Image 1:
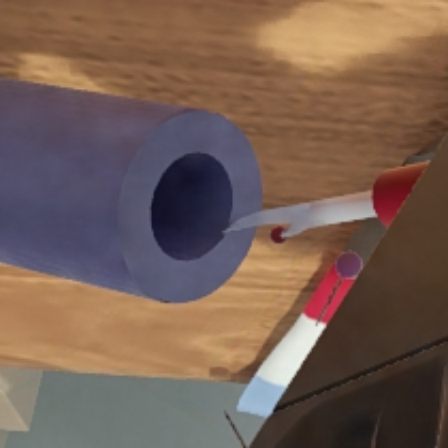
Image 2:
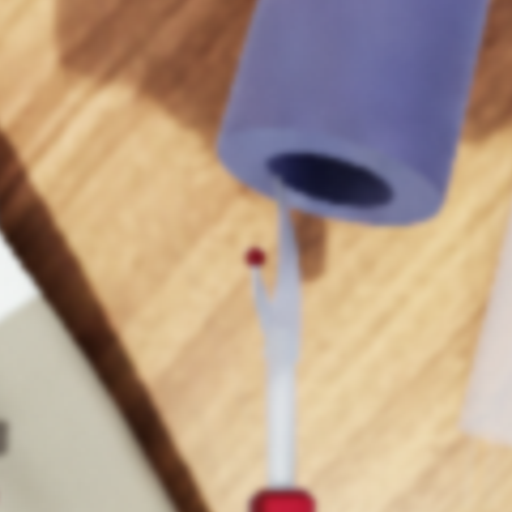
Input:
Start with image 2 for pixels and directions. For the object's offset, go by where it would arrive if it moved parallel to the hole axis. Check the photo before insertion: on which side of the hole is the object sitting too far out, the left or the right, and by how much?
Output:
The left, 4.4 mm

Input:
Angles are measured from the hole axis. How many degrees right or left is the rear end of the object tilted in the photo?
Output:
16° right.

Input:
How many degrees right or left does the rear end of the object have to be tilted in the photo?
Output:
16° left.

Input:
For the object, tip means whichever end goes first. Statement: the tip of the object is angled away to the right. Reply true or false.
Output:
false

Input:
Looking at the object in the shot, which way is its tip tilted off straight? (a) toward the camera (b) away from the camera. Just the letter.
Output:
a

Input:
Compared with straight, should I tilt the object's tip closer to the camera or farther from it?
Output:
Farther from the camera.
